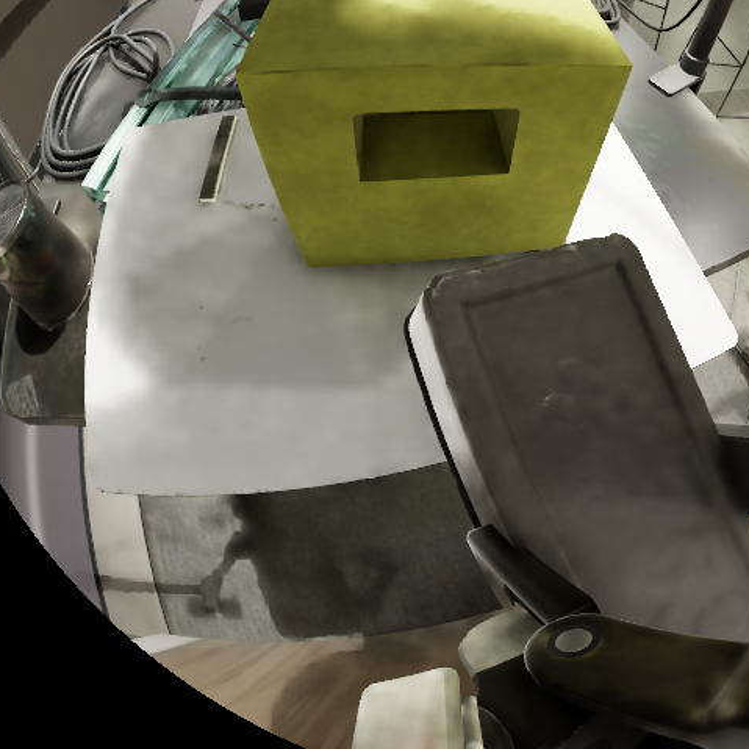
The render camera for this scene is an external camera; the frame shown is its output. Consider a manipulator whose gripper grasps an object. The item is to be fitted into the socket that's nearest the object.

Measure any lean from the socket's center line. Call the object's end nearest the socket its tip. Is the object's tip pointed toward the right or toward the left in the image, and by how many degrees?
Toward the left, 7°

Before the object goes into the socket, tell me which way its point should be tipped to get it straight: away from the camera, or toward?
Away

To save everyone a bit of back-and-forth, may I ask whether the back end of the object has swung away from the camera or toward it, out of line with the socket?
Away

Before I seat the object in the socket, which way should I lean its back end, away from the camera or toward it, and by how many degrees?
Toward the camera, by 14 degrees.

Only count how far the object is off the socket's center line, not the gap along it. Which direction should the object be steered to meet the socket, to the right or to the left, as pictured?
It should be steered to the left.

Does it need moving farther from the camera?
Yes.

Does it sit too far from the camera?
No.

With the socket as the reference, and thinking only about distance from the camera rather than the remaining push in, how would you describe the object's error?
Closer to the camera than the target
